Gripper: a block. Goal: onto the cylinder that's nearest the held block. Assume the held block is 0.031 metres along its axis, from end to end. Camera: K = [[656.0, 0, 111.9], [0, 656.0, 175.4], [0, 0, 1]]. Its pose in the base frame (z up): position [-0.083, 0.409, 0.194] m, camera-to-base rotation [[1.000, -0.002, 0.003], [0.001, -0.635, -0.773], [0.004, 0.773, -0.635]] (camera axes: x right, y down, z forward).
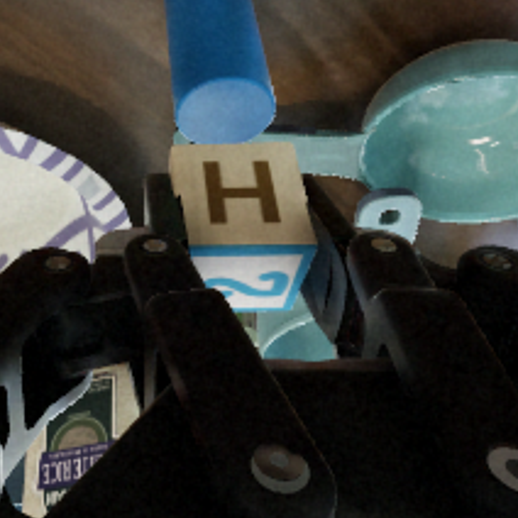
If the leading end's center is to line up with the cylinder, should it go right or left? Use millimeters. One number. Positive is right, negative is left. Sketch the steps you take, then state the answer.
Leading end at (224, 178), cylinder at (225, 115)
Gap along the axis ≈ 25.6 mm
Pushed straight on, it lands at (214, 109)
Its miss has a component of 9.4 px left
Scale that way ≈ 3.54 px/mm
Offset = 9.4 / 3.54 = 2.7 mm
Final answer: 2.7

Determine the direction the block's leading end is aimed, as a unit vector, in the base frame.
[-0.01, 0.01, -1.00]

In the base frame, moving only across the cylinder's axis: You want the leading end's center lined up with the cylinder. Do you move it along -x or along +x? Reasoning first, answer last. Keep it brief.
Move right ≈ 2.6 mm, along [0.97, 0.23, 0.00]
Move to the far side ≈ 3.3 mm, along [0.23, -0.97, 0.00]
x: 2.6 × 0.97 + 3.3 × 0.23 = 3.3 mm
Final answer: +x

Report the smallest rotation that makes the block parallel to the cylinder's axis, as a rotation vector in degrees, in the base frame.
[-1, 0, 0]

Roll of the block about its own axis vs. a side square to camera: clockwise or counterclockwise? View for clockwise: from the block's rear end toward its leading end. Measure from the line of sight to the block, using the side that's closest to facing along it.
clockwise

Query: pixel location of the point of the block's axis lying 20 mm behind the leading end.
(234, 243)

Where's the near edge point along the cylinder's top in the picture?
(219, 78)

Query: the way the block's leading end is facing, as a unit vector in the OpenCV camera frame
[-0.01, -0.78, 0.63]

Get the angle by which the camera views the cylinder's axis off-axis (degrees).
46
